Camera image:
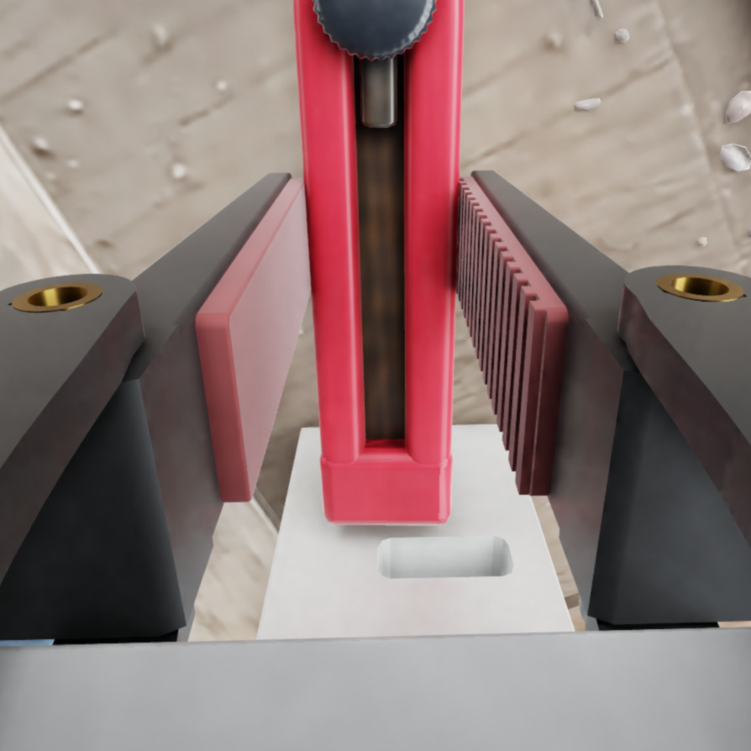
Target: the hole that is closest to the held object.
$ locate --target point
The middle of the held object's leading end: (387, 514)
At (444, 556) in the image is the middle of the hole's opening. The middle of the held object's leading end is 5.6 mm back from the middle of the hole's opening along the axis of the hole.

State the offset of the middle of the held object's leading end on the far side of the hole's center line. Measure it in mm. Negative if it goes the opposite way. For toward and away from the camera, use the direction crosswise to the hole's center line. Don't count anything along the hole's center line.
7
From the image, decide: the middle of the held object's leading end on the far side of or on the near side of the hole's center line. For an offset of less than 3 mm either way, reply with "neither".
Far side
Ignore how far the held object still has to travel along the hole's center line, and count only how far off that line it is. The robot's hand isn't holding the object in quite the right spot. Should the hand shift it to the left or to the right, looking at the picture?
It should shift it to the right.
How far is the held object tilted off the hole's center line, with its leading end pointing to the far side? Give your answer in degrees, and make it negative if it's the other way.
-1.1
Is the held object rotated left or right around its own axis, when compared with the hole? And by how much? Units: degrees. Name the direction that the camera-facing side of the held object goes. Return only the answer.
Left, 2.4°
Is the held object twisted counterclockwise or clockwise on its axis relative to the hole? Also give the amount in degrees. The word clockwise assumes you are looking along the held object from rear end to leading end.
Clockwise, 2.4°
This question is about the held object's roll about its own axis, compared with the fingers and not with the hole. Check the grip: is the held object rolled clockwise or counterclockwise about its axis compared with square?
Clockwise
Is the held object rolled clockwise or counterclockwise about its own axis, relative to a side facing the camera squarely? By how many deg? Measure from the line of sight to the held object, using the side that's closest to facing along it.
Clockwise, 2.8°
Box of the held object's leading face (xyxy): [324, 499, 449, 529]
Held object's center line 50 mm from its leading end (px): (383, 315)
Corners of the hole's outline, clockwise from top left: (377, 538), (506, 535), (516, 576), (377, 578)
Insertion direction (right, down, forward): [0.01, 0.91, 0.41]
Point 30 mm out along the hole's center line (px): (447, 445)
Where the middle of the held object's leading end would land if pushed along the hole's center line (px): (387, 532)
